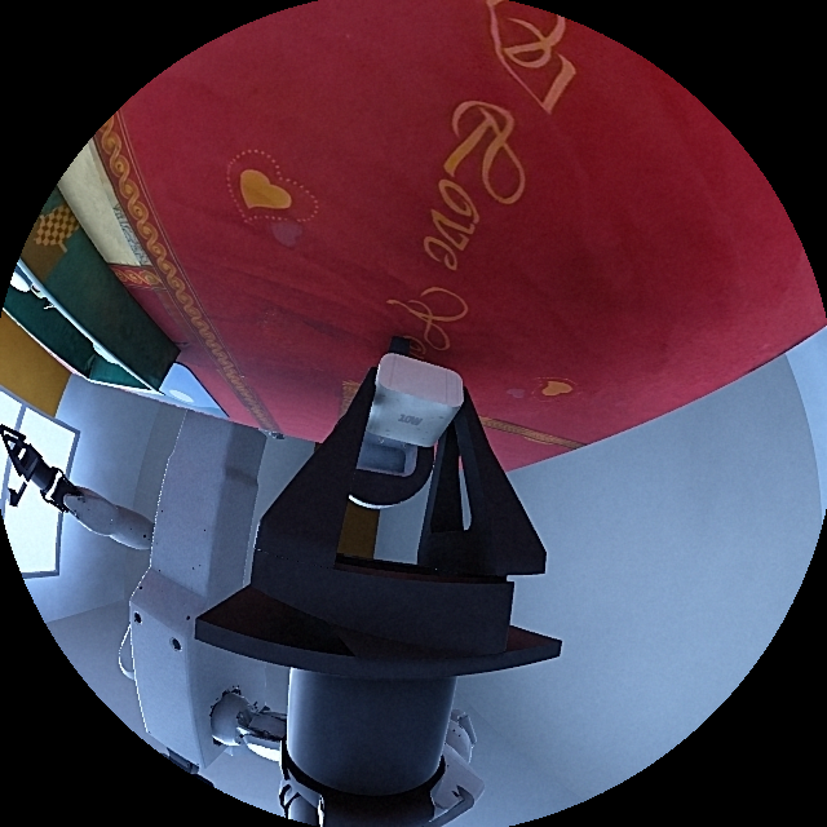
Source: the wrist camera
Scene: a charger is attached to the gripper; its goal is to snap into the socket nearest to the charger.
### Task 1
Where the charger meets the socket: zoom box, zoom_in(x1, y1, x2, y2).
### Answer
zoom_in(300, 350, 470, 520)
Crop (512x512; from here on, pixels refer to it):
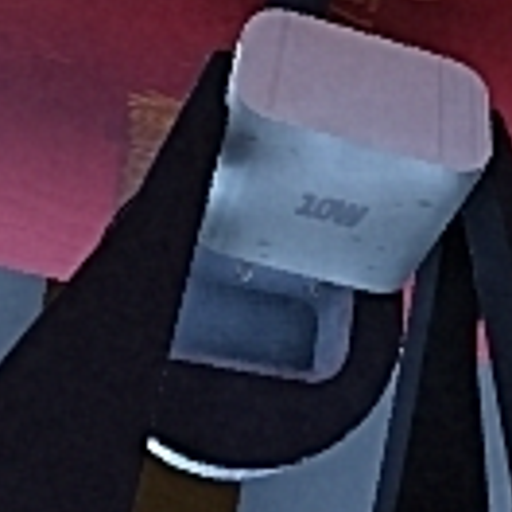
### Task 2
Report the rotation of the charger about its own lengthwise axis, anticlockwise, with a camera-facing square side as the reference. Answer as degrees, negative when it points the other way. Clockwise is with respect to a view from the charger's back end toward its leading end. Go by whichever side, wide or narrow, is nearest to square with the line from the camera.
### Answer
14
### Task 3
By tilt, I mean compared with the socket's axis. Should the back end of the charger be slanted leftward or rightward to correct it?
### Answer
It should be slanted leftward.
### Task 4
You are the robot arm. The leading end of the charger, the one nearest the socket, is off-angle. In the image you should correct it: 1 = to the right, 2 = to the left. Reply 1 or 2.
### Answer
1
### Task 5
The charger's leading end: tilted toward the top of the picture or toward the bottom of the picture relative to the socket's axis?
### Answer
down
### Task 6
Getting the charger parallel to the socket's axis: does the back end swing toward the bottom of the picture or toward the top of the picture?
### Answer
down
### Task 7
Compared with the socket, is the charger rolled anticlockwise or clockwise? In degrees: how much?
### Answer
clockwise, 2 deg
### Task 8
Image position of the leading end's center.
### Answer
x=280, y=273
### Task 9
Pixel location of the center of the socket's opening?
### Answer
x=246, y=305
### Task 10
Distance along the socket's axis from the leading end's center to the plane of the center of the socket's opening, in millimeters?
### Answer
Unclear from nearly end-on: about 13 to 31 mm. A side view would help.
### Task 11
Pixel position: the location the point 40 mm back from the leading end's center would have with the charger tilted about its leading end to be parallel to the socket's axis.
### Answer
x=318, y=186
